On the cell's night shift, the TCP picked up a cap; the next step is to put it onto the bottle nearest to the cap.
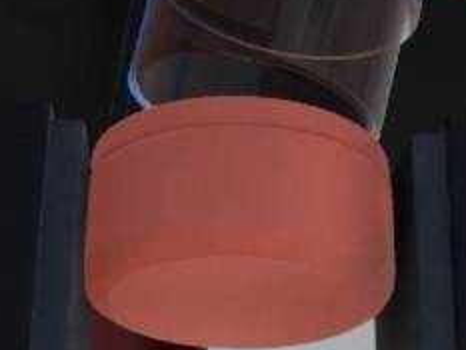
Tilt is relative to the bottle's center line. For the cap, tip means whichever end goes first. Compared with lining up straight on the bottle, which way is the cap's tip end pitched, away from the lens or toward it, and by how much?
Away from the lens, 6°

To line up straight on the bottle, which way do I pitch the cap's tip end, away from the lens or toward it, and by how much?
Toward the lens, 6°

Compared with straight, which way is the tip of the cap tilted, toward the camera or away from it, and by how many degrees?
Away from the camera, 6°

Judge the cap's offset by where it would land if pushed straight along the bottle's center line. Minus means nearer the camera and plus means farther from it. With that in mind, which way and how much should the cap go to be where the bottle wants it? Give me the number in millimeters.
-5 mm

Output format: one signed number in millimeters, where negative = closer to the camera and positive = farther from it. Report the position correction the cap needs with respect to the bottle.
-5

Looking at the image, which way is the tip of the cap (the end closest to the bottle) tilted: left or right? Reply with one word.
left

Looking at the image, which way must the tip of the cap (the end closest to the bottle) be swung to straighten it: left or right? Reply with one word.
right

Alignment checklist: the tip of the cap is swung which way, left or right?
left
